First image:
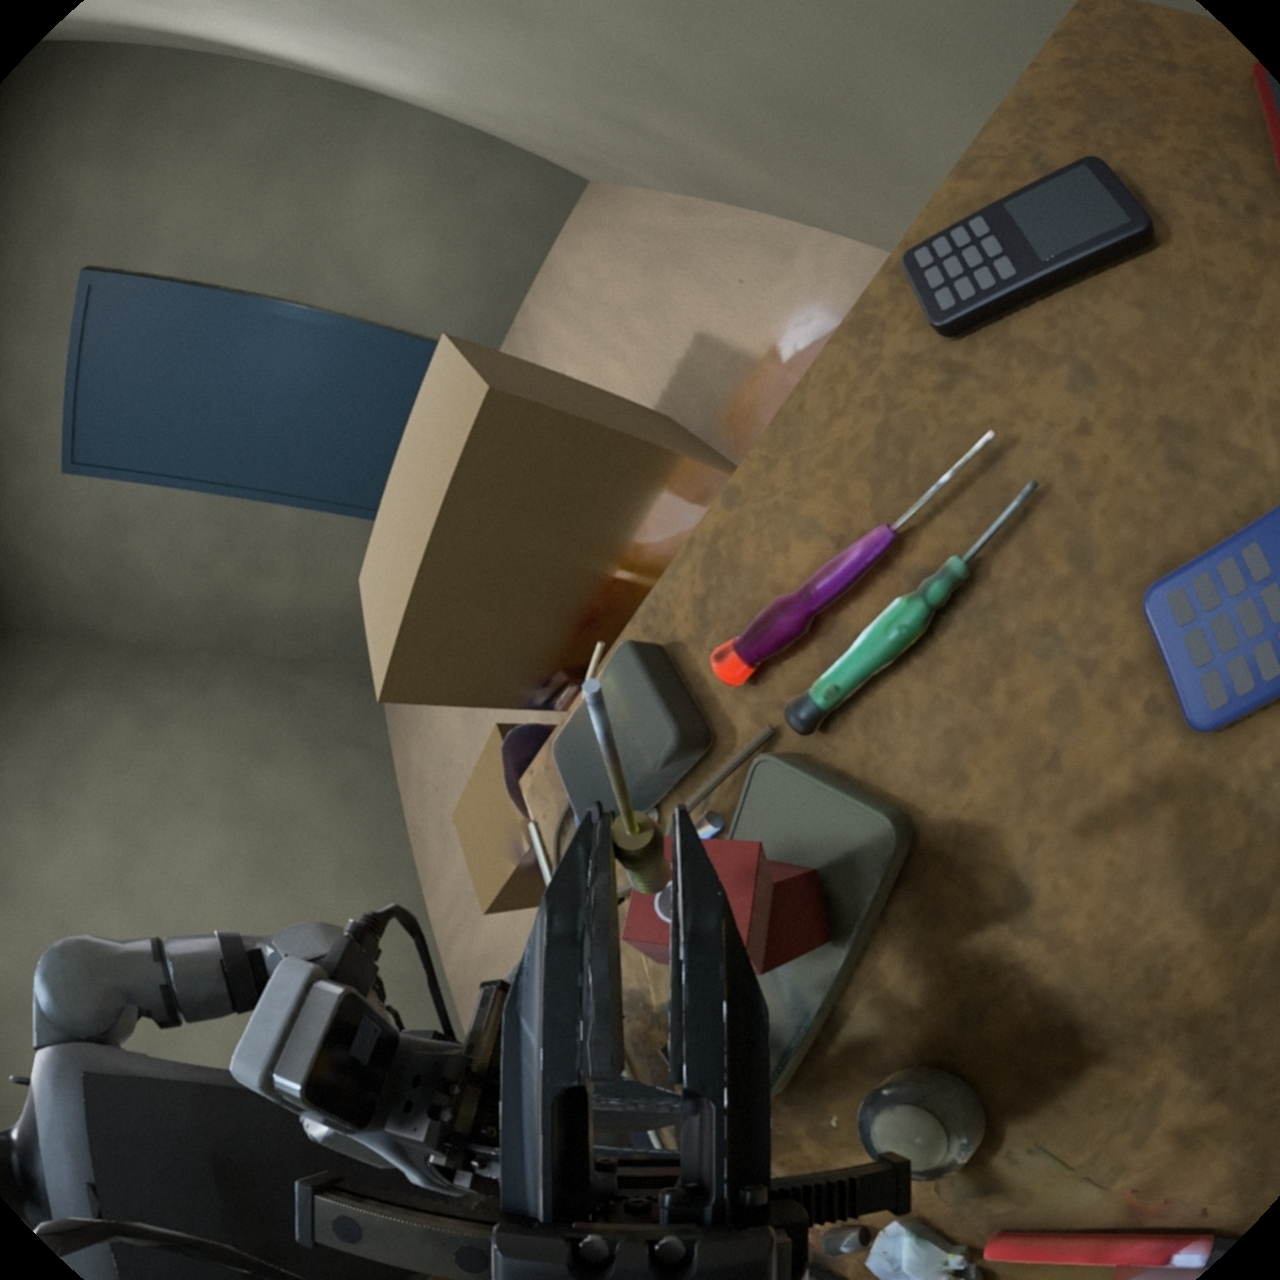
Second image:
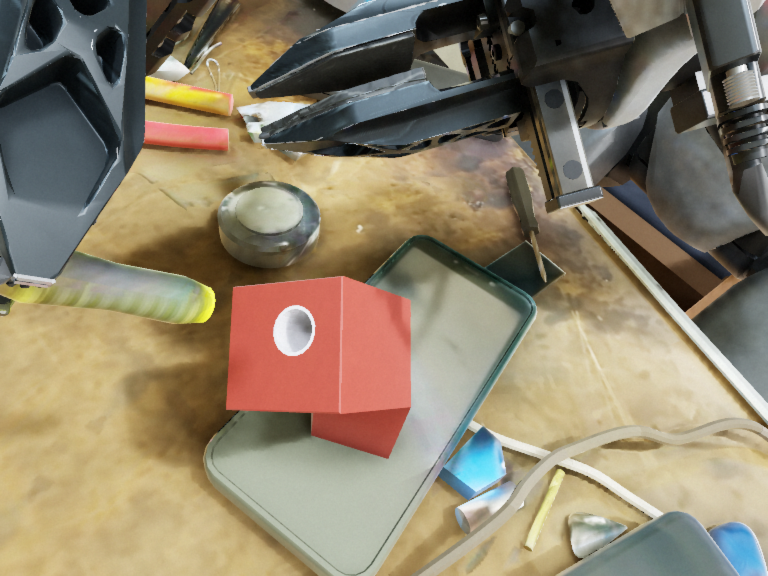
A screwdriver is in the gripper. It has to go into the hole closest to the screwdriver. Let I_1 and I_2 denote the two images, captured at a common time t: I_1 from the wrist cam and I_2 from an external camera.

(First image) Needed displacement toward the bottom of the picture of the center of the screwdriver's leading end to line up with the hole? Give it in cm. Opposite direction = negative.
-0.3
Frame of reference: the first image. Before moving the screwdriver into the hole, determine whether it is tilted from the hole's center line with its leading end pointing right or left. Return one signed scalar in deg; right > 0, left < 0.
-10
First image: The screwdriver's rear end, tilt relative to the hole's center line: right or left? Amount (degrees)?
10° right
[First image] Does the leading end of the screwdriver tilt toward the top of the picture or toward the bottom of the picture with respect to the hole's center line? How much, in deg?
5° up
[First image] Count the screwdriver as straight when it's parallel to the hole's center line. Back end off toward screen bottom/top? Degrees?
Toward screen bottom, 5°
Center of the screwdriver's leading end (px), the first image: (651, 879)
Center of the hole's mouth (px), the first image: (676, 901)
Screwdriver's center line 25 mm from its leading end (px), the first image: (641, 852)
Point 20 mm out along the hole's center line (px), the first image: (660, 881)
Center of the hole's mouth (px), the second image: (293, 330)
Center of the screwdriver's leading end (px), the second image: (204, 304)
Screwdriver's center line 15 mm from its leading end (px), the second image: (138, 291)
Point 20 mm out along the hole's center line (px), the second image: (243, 322)
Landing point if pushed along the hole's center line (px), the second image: (290, 320)
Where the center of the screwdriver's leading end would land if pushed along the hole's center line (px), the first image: (679, 911)
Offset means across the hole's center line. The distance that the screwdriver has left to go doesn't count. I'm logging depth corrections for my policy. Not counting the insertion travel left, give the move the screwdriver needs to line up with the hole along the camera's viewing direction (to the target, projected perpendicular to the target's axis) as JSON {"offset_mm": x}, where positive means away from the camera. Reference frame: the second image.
{"offset_mm": -2}
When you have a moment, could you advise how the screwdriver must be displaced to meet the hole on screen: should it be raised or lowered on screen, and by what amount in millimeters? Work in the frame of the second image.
Lowered, 3 mm
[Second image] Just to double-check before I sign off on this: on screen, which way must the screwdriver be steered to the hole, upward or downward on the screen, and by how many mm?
Downward, 3 mm
